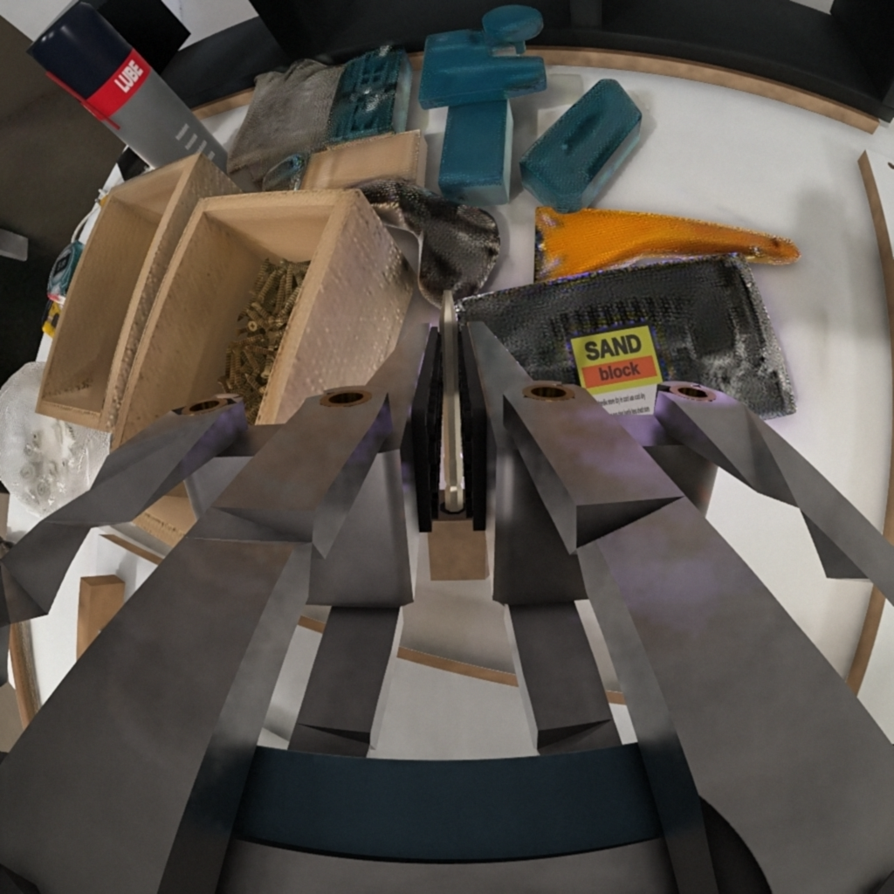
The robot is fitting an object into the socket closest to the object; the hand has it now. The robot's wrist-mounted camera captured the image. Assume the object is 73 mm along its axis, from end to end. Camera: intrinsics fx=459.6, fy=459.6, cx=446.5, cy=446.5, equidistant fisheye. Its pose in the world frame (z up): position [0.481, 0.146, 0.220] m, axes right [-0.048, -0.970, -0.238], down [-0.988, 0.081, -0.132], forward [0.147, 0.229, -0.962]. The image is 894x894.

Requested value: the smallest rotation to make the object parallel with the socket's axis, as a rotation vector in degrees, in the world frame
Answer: [0, 5, 1]

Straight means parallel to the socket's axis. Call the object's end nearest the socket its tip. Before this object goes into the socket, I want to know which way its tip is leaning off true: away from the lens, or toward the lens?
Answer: Away from the lens

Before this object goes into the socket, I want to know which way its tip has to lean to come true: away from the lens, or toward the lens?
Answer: Toward the lens

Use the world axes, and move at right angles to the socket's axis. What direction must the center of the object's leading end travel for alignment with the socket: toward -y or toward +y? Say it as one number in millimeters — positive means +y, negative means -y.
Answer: 1

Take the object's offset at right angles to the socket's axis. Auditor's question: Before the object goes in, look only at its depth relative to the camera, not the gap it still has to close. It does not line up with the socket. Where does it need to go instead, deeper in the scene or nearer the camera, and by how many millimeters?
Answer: Deeper in the scene, 3 mm

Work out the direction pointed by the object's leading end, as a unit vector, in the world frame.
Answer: [-0.77, 0.16, -0.62]

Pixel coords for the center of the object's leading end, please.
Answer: (454, 506)

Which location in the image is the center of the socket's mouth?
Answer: (453, 507)

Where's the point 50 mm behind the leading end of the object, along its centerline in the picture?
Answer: (449, 368)

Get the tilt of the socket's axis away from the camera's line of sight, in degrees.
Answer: 56 degrees

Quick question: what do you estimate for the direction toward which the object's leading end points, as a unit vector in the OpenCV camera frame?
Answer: [0.03, 0.86, 0.52]

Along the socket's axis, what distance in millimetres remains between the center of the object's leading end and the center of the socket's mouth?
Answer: 2 mm

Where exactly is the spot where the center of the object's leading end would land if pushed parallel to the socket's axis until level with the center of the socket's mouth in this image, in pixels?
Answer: (454, 511)

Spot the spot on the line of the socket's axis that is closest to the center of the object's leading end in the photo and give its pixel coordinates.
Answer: (452, 501)
